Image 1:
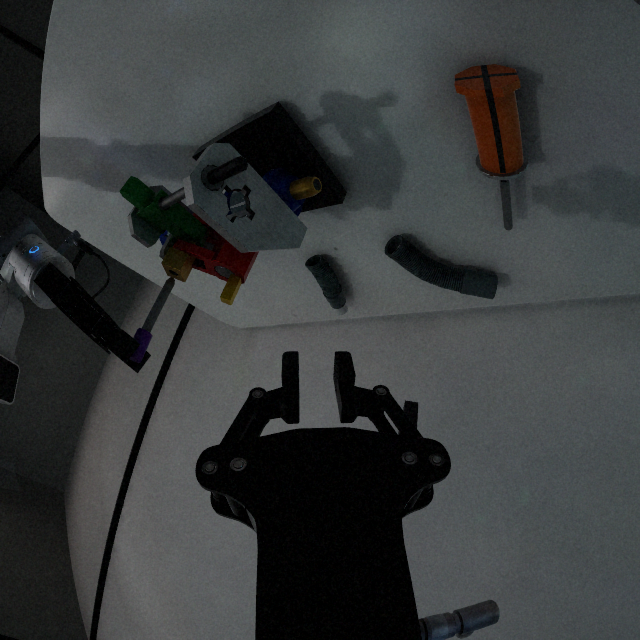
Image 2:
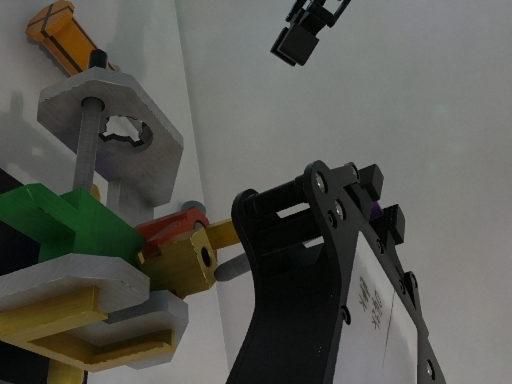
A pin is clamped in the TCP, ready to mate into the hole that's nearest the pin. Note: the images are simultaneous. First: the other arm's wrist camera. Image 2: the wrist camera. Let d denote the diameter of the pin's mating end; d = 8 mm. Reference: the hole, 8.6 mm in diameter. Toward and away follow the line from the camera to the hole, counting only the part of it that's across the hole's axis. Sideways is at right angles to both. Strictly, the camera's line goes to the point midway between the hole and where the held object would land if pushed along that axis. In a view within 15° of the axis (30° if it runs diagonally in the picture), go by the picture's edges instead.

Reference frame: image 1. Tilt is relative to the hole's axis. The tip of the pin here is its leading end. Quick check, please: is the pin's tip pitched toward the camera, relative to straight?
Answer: No
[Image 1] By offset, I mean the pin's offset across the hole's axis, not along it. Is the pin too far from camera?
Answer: Yes
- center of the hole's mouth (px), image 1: (173, 273)
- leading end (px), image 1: (172, 278)
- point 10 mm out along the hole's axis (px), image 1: (167, 283)
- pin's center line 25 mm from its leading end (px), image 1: (159, 303)
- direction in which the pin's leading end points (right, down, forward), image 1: [0.23, -0.85, 0.48]
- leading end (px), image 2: (216, 276)
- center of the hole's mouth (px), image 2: (206, 257)
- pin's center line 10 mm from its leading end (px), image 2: (235, 267)
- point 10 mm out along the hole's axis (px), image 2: (227, 250)
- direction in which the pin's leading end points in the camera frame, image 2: [-0.86, 0.45, 0.23]
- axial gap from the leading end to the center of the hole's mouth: 2 mm
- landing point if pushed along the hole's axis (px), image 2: (212, 277)
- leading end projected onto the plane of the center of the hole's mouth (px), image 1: (173, 276)
